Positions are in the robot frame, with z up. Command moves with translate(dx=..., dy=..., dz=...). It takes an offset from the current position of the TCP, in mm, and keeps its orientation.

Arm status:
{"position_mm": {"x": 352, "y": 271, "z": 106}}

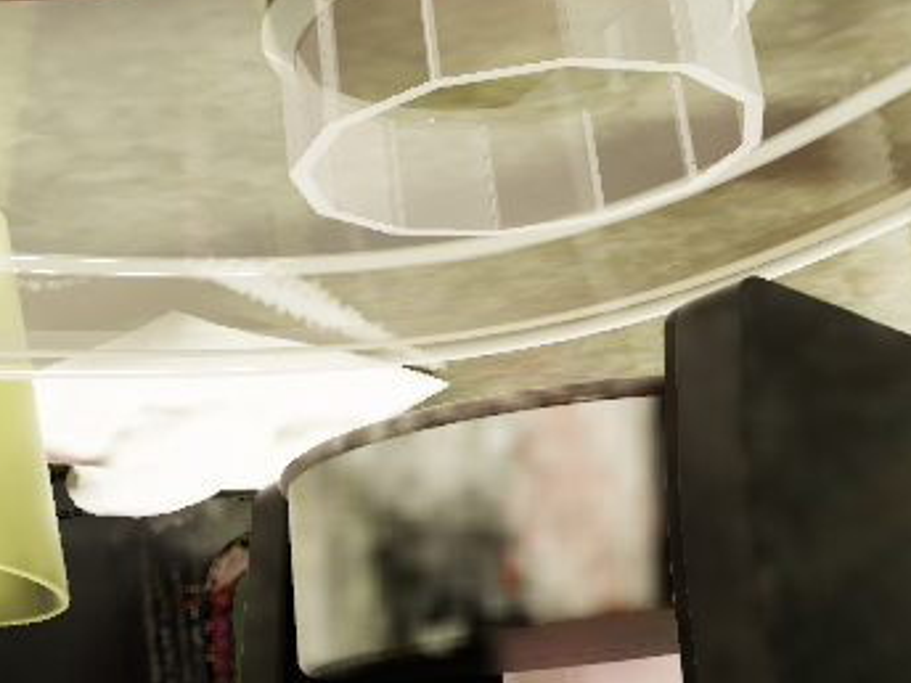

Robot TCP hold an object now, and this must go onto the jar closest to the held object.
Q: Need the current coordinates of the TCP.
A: {"x": 352, "y": 271, "z": 106}
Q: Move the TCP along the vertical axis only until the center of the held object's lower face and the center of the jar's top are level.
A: translate(dx=0, dy=0, dz=-23)
